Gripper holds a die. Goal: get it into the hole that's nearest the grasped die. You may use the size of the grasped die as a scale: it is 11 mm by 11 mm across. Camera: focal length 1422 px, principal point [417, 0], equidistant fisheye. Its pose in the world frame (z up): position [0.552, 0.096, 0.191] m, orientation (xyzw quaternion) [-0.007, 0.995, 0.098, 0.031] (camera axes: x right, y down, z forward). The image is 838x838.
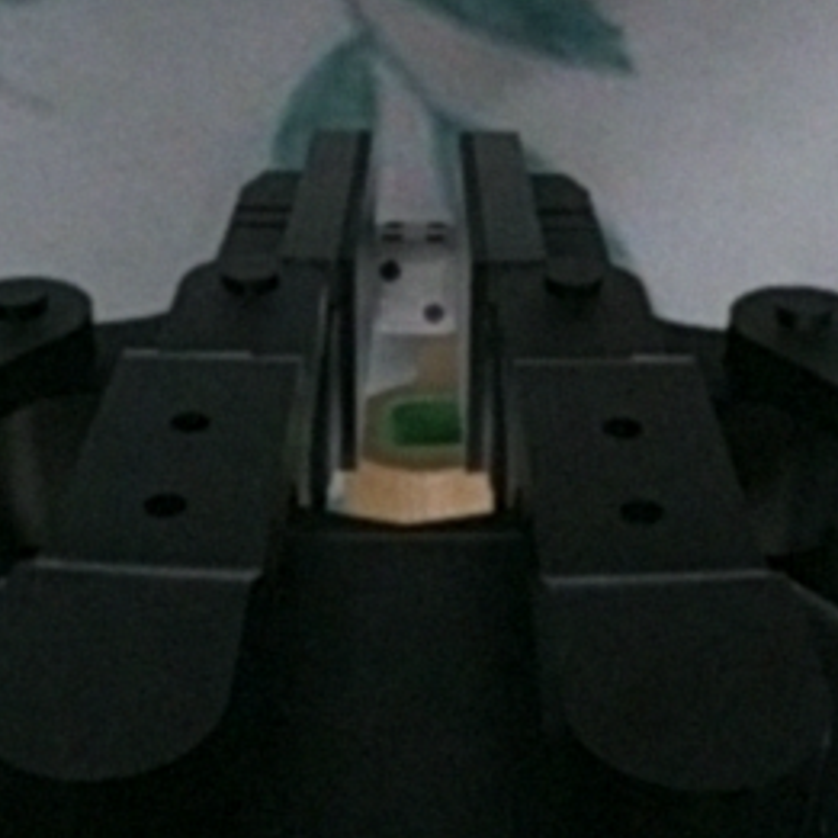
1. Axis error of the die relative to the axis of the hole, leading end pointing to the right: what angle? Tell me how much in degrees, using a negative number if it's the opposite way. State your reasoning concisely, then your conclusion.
Leading end at [414, 321]
10 mm back along its center line: [414, 239]
If it were straight, that would be at [407, 241]
The difference has a component of 7.3 px to the right
At about 8.87 px/mm, that's 7.3 / 8.87 = 0.8 mm
Its tail end leans asin(0.8 / 10) = 5° that way, so its leading end points to the left
So: -5

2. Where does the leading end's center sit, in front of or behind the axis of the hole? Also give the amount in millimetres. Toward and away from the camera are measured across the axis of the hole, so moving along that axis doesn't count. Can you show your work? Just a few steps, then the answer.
Leading end at [414, 321], hole at [437, 422]
Gap along the axis ≈ 15.8 mm
Pushed straight in, it lands at [424, 441]
Its miss has a component of 18.1 px toward the viewer
Scale that way ≈ 3.89 px/mm
Offset = 18.1 / 3.89 = 4.7 mm
So: in front, 4.7 mm

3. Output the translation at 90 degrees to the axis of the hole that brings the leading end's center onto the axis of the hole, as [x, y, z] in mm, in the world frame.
[-1.3, -0.1, -4.8]

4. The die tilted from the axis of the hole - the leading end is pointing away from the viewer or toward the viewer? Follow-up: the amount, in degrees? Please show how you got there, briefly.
Leading end at [414, 321]
10 mm back along its center line: [414, 239]
If it were straight, that would be at [407, 241]
The difference has a component of 1.8 px away from the viewer
At about 3.1 px/mm, that's 1.8 / 3.1 = 0.6 mm
Its tail end leans asin(0.6 / 10) = 3° that way, so its leading end points toward the viewer
So: toward, 3 degrees

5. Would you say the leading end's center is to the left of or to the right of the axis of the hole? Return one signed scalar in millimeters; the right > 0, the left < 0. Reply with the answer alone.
-1.8

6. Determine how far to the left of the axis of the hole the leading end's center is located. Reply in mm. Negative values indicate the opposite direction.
1.8

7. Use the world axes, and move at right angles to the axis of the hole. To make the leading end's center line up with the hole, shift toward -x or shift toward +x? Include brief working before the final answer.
Move to the right ≈ 1.8 mm, along [-0.99, -0.08, -0.09]
Move away from the viewer ≈ 4.7 mm, along [0.09, 0.01, -1.00]
x: 1.8 × -0.99 + 4.7 × 0.09 = -1.4 mm
So: -x

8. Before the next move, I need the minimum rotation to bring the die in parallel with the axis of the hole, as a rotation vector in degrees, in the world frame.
[-4, 0, 4]

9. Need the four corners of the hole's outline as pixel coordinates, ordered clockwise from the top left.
[393, 402], [486, 398], [483, 443], [385, 446]

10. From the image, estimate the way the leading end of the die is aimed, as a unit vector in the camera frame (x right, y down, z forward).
[-0.01, 0.99, 0.13]

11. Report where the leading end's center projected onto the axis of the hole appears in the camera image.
[427, 304]
